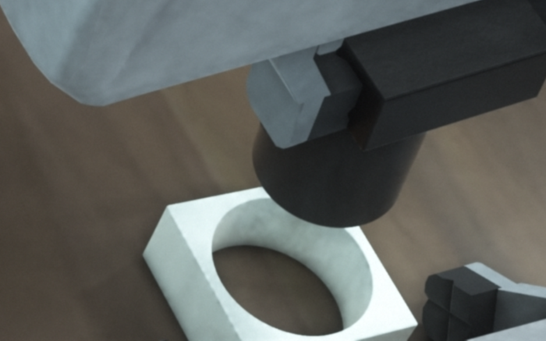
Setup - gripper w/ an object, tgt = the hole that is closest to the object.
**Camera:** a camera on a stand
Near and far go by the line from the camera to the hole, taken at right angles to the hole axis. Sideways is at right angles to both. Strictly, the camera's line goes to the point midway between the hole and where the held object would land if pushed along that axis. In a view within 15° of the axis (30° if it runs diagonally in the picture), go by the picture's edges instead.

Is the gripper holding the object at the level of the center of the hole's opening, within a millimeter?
no

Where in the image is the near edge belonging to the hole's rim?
(261, 321)

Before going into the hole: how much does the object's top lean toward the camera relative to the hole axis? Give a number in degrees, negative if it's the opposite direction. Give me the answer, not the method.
+7

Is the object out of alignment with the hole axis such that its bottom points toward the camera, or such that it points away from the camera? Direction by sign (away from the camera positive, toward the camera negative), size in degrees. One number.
+7

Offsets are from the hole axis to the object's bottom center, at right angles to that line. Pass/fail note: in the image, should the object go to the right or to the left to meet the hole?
To the right

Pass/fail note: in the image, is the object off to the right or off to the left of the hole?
Off to the left

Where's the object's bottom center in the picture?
(327, 165)

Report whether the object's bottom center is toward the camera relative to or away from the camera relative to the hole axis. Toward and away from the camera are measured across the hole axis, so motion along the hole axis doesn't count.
away

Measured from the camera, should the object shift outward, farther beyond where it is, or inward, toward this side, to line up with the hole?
Inward

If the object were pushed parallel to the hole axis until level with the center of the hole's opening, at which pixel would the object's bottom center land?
(281, 245)

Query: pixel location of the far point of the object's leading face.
(356, 114)

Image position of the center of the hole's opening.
(293, 265)
